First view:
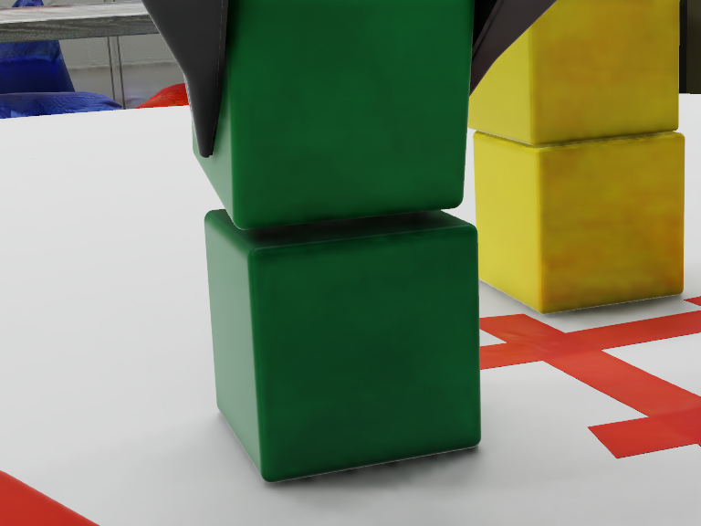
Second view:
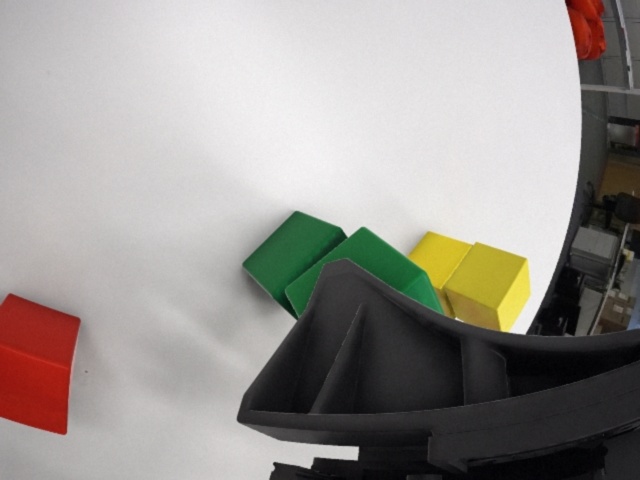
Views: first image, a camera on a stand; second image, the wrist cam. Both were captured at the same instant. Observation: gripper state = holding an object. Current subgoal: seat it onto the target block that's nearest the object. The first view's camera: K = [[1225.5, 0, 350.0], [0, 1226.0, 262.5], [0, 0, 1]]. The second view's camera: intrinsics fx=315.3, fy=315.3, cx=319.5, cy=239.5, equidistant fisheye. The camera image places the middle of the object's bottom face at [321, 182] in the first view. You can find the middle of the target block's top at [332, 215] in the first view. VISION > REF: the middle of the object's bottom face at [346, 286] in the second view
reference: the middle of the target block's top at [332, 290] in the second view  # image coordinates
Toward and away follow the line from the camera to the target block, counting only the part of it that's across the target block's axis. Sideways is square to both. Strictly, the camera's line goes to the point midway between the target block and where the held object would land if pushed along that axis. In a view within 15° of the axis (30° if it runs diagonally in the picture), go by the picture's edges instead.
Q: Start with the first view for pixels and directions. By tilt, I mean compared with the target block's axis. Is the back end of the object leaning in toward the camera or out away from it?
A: toward
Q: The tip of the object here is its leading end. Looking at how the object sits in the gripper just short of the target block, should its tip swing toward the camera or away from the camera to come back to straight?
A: Its tip should swing 10° toward the camera.
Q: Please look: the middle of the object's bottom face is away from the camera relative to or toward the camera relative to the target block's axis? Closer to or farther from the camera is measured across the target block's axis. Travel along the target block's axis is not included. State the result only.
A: away
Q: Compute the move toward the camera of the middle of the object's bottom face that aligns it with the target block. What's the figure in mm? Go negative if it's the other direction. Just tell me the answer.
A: +5
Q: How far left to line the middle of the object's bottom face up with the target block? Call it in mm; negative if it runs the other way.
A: -2
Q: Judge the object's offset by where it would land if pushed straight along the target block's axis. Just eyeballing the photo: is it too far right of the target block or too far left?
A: It's too far left.
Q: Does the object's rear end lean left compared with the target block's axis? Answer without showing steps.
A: no
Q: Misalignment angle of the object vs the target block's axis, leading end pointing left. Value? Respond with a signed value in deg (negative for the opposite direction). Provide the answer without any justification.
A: +3
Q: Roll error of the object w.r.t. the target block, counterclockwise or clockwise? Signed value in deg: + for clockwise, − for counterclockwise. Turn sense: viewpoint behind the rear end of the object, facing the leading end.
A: +1
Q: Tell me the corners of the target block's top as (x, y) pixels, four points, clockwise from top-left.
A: [202, 208], [399, 187], [479, 222], [250, 249]
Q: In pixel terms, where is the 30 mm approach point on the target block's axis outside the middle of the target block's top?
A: [325, 78]
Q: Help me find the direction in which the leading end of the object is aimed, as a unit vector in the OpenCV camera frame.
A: [-0.01, 0.92, 0.40]
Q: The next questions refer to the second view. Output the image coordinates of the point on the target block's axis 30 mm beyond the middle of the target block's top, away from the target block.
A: [368, 314]
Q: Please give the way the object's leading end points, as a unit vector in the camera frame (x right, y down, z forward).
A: [-0.38, -0.39, 0.84]
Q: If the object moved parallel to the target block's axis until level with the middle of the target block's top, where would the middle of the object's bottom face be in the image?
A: [339, 282]
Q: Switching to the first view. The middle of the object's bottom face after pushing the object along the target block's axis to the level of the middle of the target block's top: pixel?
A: [323, 211]
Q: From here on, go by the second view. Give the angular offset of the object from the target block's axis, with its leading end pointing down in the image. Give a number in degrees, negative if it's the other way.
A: -11
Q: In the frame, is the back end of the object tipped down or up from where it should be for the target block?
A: down
